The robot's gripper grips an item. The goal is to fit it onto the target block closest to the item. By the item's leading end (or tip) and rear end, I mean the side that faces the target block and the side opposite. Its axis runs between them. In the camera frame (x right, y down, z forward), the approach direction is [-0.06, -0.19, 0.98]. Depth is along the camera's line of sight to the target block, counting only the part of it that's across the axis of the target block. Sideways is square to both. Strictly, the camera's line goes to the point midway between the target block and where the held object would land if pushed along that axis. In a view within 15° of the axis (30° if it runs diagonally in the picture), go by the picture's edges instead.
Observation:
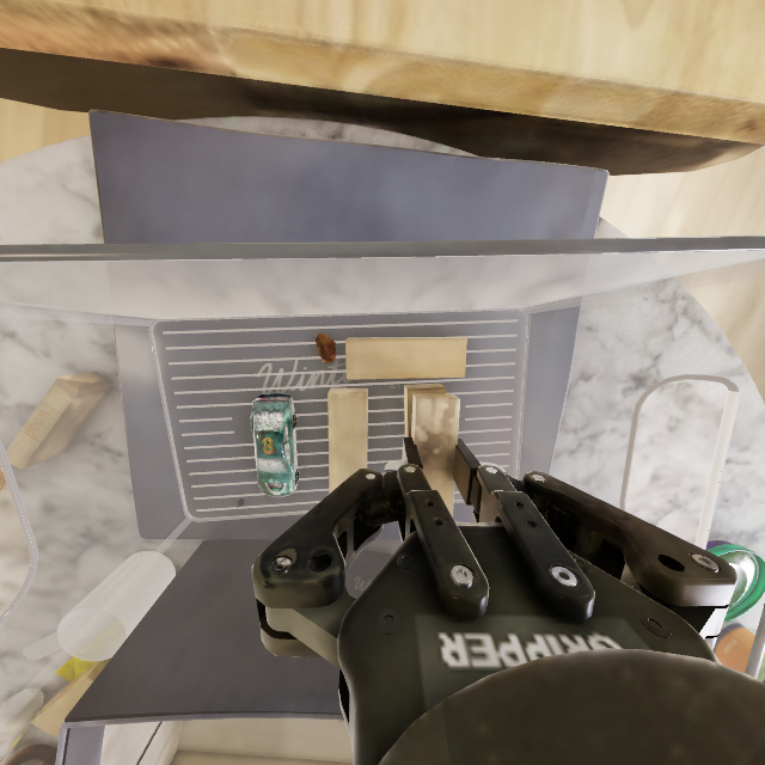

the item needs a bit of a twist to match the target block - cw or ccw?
ccw
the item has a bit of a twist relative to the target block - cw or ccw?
cw
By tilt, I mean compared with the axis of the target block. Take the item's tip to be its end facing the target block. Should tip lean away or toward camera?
toward
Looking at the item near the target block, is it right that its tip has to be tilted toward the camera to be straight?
Yes
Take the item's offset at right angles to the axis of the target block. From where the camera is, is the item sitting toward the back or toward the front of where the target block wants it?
back
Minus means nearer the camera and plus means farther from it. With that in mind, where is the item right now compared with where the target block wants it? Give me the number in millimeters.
+2.4 mm
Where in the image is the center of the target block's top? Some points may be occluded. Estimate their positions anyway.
(426, 443)
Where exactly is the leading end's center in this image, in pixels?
(430, 451)
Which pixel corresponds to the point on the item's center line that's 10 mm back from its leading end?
(433, 457)
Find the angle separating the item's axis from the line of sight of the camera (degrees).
25 degrees
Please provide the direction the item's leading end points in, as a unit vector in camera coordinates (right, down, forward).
[-0.02, -0.13, 0.99]
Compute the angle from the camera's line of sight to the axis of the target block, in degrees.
27 degrees
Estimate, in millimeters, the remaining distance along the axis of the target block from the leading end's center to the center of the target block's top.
6.4 mm
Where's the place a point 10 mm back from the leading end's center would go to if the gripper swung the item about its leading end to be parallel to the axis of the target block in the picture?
(434, 458)
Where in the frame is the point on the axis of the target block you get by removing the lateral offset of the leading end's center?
(429, 447)
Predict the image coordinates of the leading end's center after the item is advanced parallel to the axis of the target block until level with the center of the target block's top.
(427, 447)
